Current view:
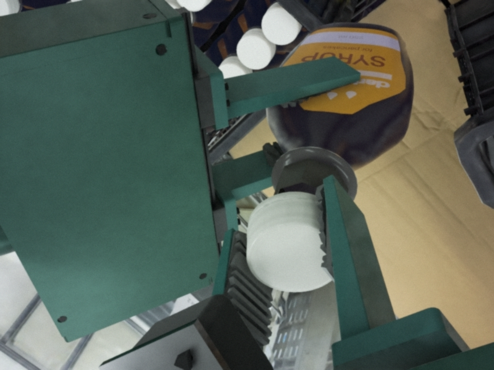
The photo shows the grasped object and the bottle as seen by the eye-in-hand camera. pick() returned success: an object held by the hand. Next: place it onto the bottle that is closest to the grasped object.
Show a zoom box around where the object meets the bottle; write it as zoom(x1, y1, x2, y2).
zoom(220, 110, 400, 290)
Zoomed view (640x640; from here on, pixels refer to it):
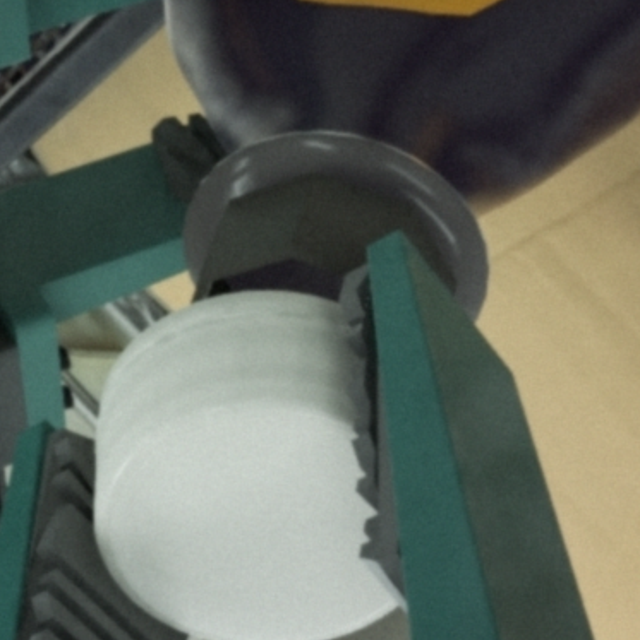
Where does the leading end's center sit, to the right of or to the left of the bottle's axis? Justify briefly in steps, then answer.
Leading end at (262, 417), bottle at (304, 353)
Gap along the axis ≈ 12.2 mm
Pushed straight on, it lands at (286, 346)
Its miss has a component of 19.6 px to the left
Scale that way ≈ 8.51 px/mm
Offset = 19.6 / 8.51 = 2.3 mm
Final answer: left
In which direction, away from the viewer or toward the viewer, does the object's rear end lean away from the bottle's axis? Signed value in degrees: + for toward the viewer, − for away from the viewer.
7
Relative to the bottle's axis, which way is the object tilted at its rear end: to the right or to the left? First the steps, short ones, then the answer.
Leading end at (262, 417)
10 mm back along its center line: (265, 478)
If it were straight, that would be at (241, 479)
The difference has a component of 22.3 px to the right
At about 9.28 px/mm, that's 22.3 / 9.28 = 2.4 mm
Its rear end leans asin(2.4 / 10) = 14° that way, so its leading end points to the left
Final answer: right
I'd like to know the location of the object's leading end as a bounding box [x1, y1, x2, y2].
[99, 287, 427, 532]
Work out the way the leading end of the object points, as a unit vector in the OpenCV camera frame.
[0.05, -0.59, 0.80]
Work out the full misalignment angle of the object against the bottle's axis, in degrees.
15°
